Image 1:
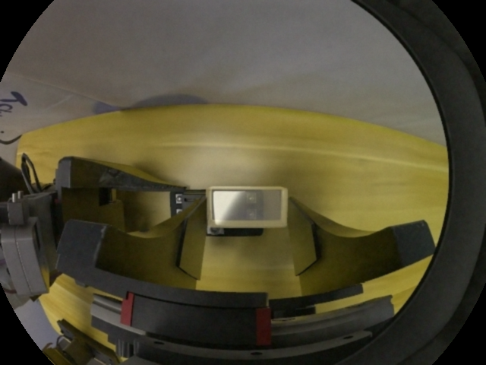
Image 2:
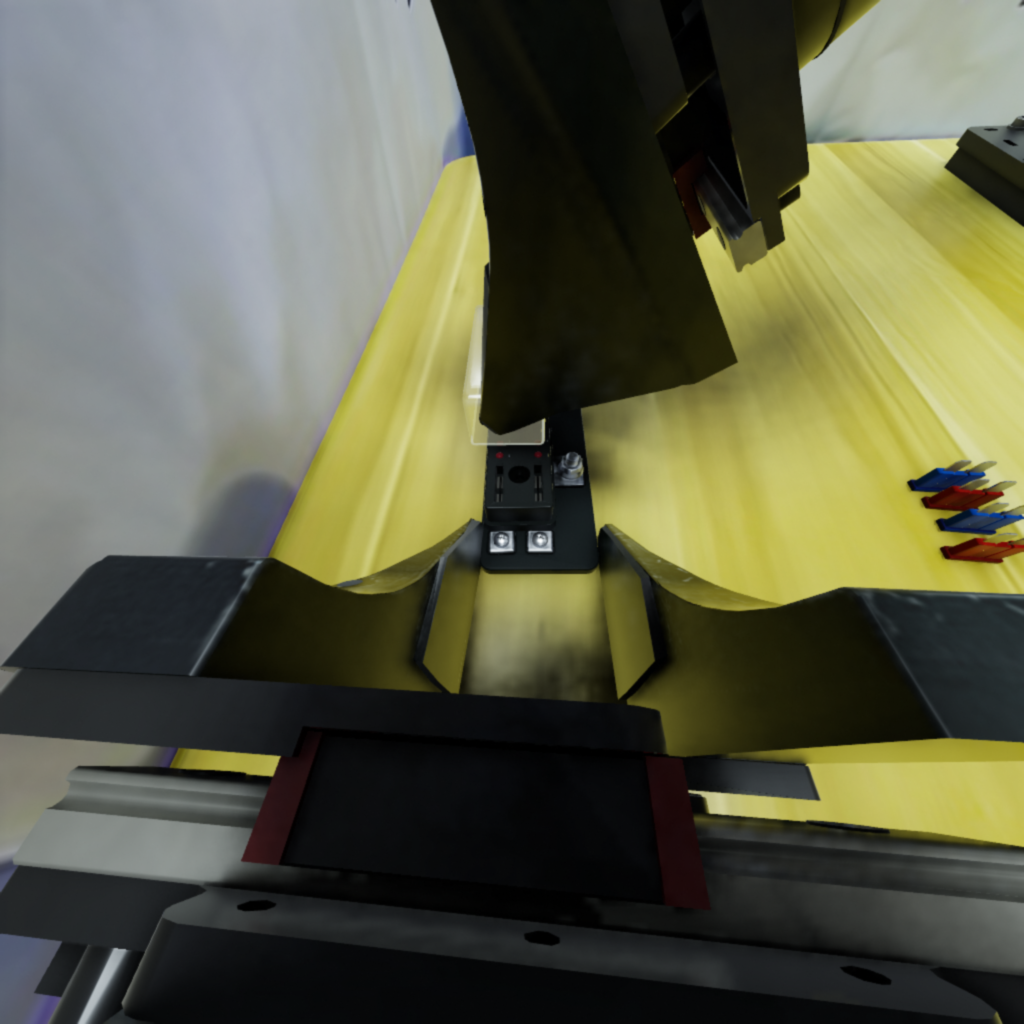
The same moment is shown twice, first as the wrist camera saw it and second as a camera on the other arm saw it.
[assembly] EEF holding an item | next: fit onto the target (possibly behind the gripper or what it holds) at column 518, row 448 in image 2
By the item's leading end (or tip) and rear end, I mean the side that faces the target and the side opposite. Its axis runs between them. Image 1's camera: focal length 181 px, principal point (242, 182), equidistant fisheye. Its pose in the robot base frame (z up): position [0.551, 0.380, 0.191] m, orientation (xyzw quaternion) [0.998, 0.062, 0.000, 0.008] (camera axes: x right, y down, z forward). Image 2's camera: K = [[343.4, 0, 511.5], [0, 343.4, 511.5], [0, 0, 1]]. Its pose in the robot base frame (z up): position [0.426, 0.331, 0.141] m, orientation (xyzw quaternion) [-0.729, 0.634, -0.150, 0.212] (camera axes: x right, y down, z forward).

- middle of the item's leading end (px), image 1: (246, 204)
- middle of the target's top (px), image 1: (212, 208)
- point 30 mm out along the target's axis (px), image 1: (205, 214)
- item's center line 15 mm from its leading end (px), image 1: (246, 206)
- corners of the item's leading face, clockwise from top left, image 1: (210, 186), (282, 186), (281, 221), (210, 221)
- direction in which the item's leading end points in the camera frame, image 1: [0.01, -0.02, 1.00]
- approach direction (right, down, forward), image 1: [0.00, -0.01, 1.00]
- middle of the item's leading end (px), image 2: (509, 392)
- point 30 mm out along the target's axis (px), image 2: (516, 394)
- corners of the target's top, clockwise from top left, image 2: (489, 399), (548, 398), (554, 507), (482, 508)
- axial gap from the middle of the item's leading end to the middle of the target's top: 3 mm
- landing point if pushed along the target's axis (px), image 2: (510, 397)
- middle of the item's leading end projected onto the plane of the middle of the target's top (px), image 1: (246, 203)
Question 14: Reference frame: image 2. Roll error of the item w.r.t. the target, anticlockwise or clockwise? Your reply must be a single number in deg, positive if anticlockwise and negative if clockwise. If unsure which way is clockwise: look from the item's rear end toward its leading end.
-1
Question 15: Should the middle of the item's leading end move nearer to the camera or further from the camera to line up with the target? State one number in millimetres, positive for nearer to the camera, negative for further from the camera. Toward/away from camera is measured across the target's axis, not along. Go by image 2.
33
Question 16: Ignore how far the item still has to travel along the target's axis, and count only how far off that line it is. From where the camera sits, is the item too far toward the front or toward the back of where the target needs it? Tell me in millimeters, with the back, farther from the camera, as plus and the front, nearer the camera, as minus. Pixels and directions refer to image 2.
+33 mm
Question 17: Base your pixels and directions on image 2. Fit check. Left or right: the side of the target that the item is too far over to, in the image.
Left
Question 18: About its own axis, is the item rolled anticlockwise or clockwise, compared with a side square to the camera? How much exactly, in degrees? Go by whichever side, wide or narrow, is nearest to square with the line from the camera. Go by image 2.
5° clockwise
